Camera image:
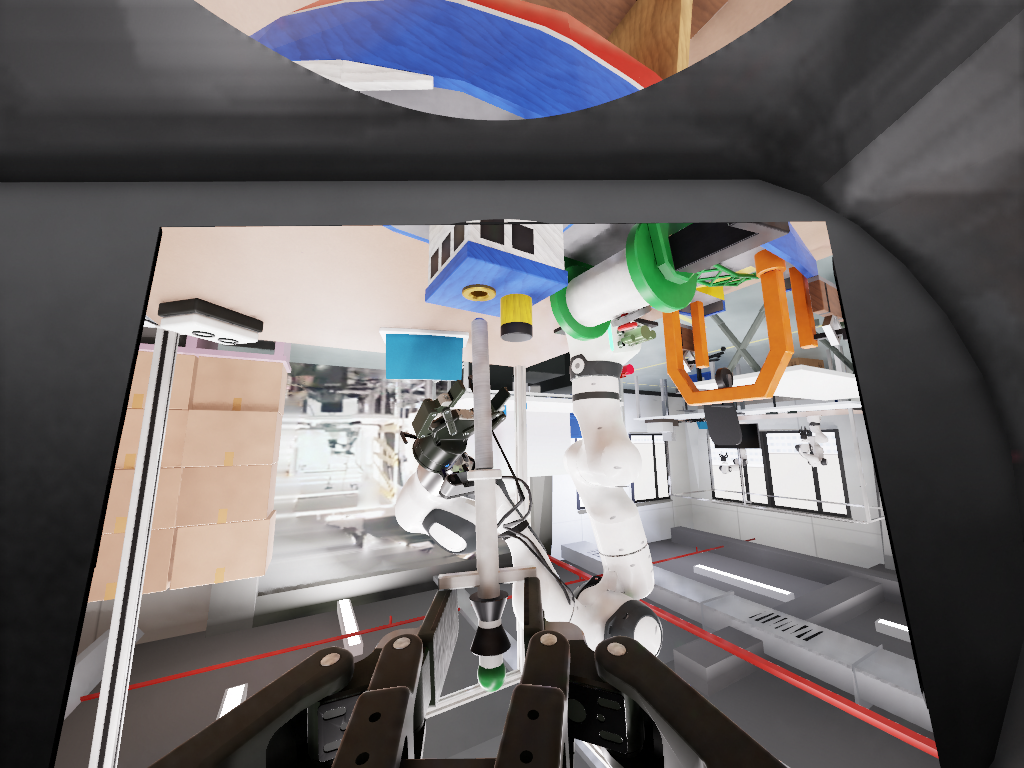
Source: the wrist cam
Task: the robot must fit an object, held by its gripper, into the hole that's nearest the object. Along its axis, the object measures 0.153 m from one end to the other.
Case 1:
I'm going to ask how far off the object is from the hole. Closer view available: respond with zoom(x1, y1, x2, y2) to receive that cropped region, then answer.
zoom(420, 260, 520, 360)
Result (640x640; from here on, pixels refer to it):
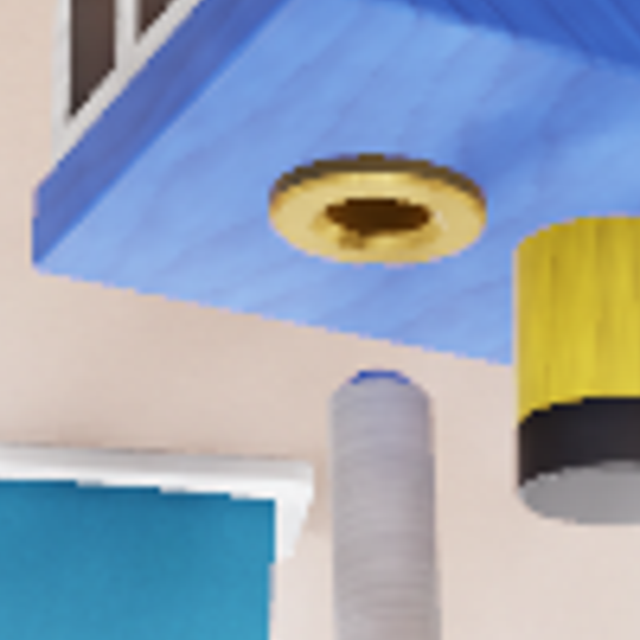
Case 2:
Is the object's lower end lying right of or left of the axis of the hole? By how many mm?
0.1 mm right
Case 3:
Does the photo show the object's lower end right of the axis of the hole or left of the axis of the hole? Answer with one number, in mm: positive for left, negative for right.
-0.1
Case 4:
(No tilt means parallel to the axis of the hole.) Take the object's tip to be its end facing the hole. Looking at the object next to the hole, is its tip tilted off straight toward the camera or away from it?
Its tip is tilted off away from the camera.
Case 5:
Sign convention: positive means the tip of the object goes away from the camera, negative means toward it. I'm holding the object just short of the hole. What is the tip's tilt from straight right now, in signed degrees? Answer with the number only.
6
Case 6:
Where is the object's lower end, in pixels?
[379, 381]
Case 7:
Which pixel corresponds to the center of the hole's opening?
[378, 225]
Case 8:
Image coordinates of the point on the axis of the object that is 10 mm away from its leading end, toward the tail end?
[383, 502]
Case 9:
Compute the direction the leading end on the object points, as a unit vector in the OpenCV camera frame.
[-0.06, -0.96, 0.26]
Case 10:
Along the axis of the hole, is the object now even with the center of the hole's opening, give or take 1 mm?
No
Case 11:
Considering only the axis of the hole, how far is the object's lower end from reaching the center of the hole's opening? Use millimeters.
13.3 mm
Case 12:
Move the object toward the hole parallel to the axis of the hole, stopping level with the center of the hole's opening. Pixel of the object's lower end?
[379, 217]
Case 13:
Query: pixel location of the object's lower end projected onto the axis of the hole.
[377, 388]
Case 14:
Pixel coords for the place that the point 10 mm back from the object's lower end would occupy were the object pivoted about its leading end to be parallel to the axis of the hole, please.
[378, 507]
